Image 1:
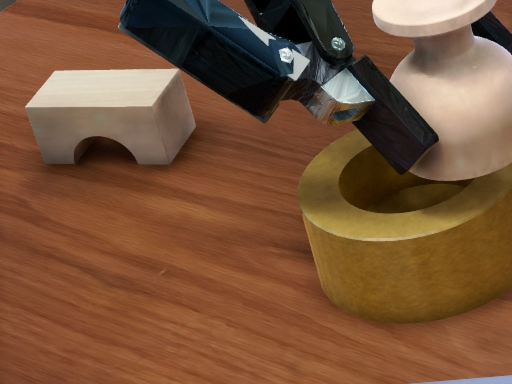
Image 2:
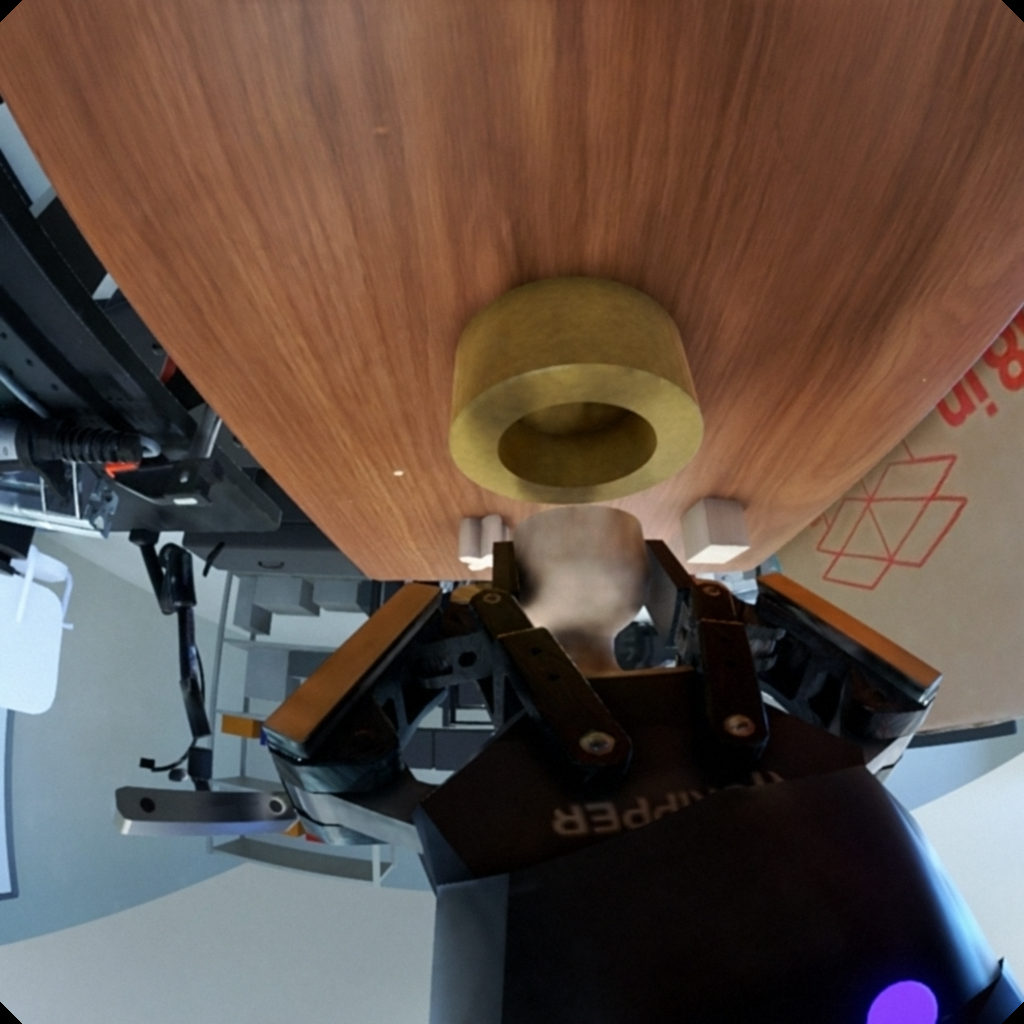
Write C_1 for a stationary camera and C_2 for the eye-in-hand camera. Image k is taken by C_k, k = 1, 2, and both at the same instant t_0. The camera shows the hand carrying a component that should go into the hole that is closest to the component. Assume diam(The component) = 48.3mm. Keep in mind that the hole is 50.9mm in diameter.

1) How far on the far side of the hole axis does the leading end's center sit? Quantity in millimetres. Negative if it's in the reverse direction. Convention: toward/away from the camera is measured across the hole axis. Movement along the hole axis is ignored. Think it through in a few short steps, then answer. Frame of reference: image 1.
Image 1: leading end at (466, 143), hole at (409, 171)
Image 2: leading end at (576, 533), hole at (577, 450)
Let g be the gap along the axis, d the offset away from image 1's camera, and s the offset to the right in image 1
s ≈ 21.3 mm
In image 1 it looks 4.7 mm out along the axis: 0.84 g + 0.54 d - 0.01 s = 4.7
In image 2 it looks 29.1 mm out along the axis: 0.85 g - 0.3 d + 0.43 s = 29.1
Solving: g = 17.2 mm, d = -17.7 mm
=> -17.7

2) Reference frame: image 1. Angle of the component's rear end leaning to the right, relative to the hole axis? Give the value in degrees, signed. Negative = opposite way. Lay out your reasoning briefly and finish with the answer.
Leading end at (466, 143)
50 mm back along its center line: (437, 14)
If it were straight, that would be at (439, 15)
The difference has a component of 2.0 px to the left
At about 3.11 px/mm, that's 2.0 / 3.11 = 0.6 mm
Its rear end leans asin(0.6 / 50) = 1° that way, so its leading end points to the right
=> -1

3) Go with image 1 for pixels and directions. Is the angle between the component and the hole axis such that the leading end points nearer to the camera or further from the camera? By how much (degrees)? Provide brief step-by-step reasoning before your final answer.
If it were straight, the component would be seen about 58° from end-on
It's seen about 59° from end-on
Its rear end leans 59 - 58 = 1° further from the camera, so its leading end points nearer to the camera
=> Nearer, 1 degree

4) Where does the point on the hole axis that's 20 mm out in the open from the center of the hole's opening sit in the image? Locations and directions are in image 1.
(398, 123)

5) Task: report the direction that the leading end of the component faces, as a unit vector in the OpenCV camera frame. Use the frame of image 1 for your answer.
[0.25, 0.82, 0.51]

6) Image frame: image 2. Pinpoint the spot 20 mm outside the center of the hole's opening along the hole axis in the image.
(582, 507)

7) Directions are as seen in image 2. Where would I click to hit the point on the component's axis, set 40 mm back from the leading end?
(583, 646)

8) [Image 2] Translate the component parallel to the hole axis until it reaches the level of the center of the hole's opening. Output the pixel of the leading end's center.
(574, 490)

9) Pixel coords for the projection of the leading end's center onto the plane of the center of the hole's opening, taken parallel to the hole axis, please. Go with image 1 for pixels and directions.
(475, 185)
